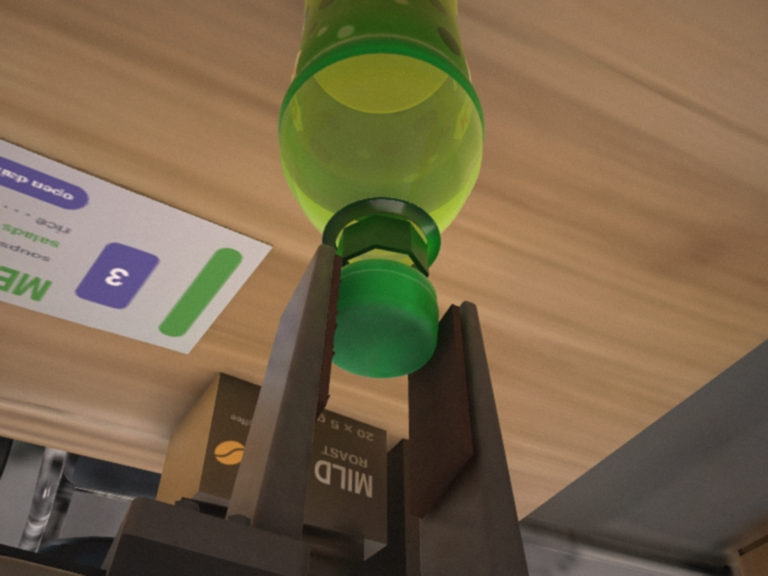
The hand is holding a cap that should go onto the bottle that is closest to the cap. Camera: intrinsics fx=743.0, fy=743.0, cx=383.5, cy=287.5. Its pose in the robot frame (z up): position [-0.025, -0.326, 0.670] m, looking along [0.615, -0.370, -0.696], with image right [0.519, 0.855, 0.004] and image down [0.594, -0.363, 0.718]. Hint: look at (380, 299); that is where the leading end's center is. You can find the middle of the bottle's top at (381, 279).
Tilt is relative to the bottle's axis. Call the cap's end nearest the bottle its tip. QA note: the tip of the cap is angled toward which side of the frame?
Right
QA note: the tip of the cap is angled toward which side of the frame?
Right
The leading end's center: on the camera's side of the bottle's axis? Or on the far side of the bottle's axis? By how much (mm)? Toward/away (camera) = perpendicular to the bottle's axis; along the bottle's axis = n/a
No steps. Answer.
far side, 1.9 mm
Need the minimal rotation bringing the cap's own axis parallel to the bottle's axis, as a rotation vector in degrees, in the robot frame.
[-4, 2, 0]
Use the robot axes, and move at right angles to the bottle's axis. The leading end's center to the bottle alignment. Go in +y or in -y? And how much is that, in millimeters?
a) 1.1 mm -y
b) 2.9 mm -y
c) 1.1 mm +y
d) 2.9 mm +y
c
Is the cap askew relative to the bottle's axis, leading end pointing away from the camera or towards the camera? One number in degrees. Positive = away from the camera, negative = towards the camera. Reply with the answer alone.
-1
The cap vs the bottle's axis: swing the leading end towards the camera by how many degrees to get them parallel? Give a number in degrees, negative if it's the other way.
-1
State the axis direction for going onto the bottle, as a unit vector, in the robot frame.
[0.00, 0.00, -1.00]
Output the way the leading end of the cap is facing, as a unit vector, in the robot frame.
[0.03, 0.07, -1.00]
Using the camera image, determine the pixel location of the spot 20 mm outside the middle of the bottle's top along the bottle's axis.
(381, 338)
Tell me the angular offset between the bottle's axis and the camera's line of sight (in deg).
45 degrees
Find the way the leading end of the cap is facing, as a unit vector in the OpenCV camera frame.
[0.07, -0.72, 0.69]
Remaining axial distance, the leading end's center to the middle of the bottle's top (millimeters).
5.3 mm
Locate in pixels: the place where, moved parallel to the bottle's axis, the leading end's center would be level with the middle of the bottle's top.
(380, 284)
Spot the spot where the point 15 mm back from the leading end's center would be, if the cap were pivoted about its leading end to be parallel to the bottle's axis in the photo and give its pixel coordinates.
(380, 344)
